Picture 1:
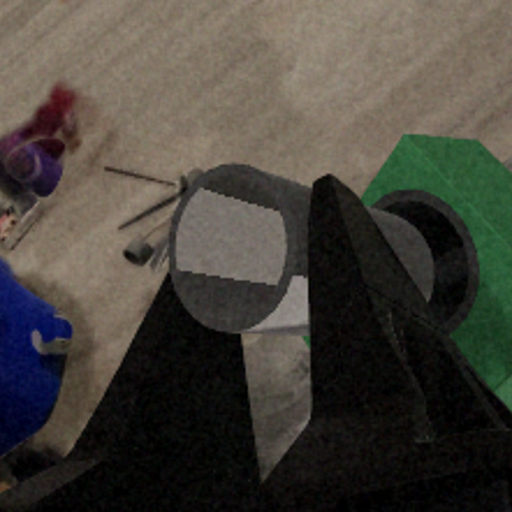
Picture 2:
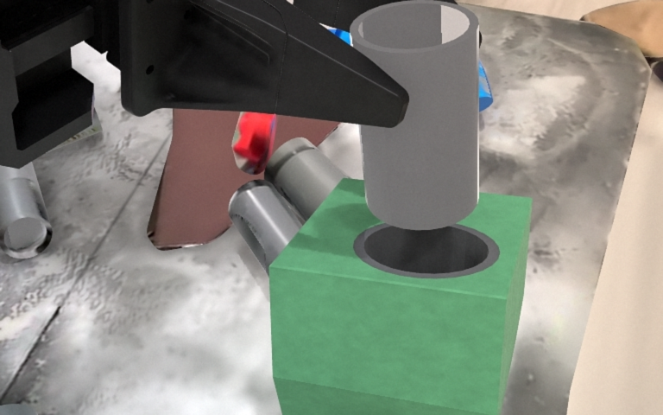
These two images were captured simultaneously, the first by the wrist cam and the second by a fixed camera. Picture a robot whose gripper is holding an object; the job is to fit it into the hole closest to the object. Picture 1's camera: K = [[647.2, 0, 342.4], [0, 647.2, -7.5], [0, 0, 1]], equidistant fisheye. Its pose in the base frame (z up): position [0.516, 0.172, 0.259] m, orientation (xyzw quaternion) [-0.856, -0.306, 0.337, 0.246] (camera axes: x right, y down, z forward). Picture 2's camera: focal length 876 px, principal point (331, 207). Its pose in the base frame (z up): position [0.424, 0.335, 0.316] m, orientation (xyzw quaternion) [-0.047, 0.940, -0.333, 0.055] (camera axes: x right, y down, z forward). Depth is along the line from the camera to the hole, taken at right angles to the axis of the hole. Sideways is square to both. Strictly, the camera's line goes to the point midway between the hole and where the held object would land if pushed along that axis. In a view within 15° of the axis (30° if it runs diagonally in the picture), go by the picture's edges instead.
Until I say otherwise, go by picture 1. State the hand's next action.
Swing the object's tail end 8.3° down in the image and 13.1° farther from the camera, pivoting on its leading end. Shift the object 1.8 mm farther from the camera. Then guide it straight in.
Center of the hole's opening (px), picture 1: (411, 265)
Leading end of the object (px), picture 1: (376, 273)
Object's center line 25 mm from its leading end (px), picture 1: (322, 264)
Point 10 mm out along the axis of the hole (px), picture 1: (388, 268)
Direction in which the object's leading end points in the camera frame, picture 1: [0.54, 0.43, 0.73]
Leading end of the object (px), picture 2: (421, 196)
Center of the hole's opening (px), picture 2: (425, 246)
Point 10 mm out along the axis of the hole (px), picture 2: (427, 217)
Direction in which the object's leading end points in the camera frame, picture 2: [0.10, 0.79, 0.60]
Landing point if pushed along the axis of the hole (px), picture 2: (420, 247)
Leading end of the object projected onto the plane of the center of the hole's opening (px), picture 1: (416, 267)
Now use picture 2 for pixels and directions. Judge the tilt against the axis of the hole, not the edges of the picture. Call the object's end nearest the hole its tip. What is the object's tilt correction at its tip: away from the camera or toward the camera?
The tip needs 15.0° toward the camera.
